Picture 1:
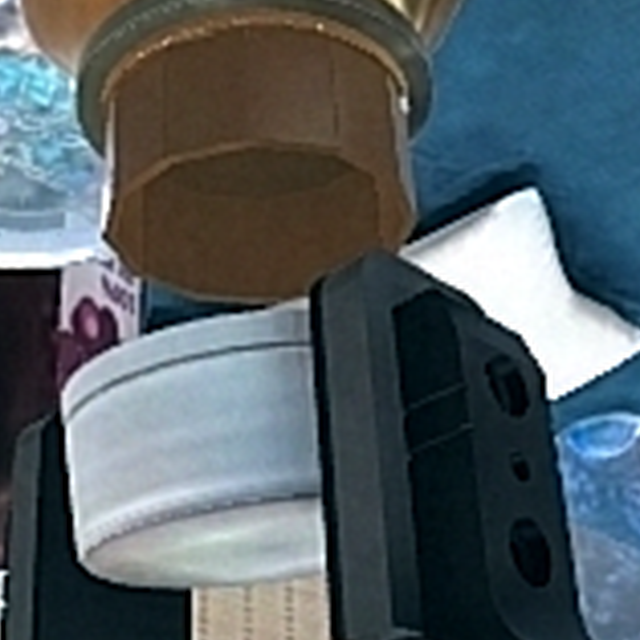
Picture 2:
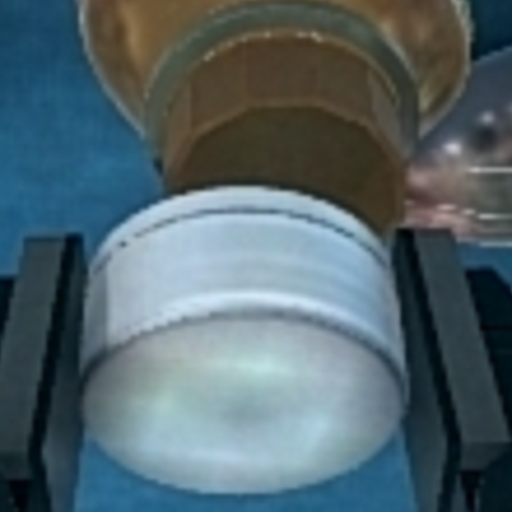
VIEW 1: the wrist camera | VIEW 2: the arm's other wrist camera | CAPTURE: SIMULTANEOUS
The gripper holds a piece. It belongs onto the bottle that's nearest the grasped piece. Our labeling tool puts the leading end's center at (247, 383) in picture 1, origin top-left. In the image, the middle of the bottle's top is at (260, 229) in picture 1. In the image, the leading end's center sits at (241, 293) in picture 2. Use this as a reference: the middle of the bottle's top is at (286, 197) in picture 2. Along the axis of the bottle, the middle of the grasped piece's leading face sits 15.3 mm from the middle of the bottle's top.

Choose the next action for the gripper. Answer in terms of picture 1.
Swing the piece's tail end 6 degrees left and 5 degrees to the near side, pivoting on its leading end. Move the piece 2.0 mm right and 7.3 mm to the near side. Then guide it straight on.
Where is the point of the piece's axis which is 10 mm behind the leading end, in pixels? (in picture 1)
(259, 470)
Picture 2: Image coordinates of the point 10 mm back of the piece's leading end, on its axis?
(242, 355)
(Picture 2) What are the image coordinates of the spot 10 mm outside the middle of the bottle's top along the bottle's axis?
(289, 244)
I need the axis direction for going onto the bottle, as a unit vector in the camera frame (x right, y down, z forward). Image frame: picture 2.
[-0.01, -0.61, 0.79]
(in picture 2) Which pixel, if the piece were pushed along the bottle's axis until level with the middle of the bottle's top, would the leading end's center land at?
(241, 218)
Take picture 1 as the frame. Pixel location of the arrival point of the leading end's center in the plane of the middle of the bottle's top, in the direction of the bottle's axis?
(243, 263)
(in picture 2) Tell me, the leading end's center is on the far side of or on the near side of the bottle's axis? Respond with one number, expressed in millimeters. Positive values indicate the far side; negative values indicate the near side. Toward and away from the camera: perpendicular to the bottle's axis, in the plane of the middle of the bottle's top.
3.7
